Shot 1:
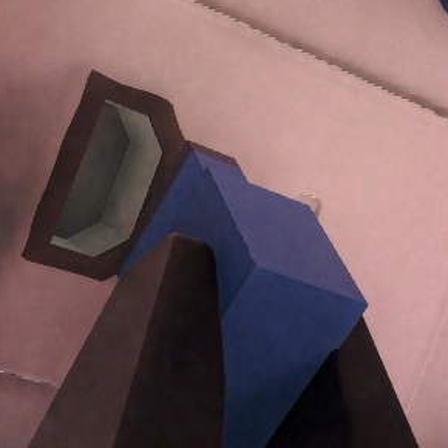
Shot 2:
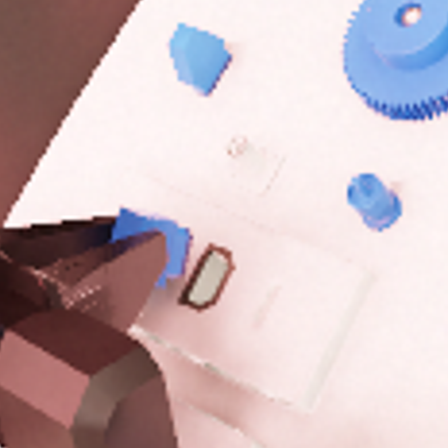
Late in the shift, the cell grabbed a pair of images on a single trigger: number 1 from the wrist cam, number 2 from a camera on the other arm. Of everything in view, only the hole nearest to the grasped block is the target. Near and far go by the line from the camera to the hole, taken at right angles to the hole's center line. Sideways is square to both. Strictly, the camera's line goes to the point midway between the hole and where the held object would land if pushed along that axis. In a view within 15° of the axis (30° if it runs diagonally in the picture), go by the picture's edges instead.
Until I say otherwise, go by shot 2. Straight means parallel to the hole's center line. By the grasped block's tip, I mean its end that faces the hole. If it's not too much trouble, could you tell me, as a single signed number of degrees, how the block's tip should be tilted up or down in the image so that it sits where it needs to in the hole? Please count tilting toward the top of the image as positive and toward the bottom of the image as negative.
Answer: -22°

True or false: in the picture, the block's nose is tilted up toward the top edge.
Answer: True
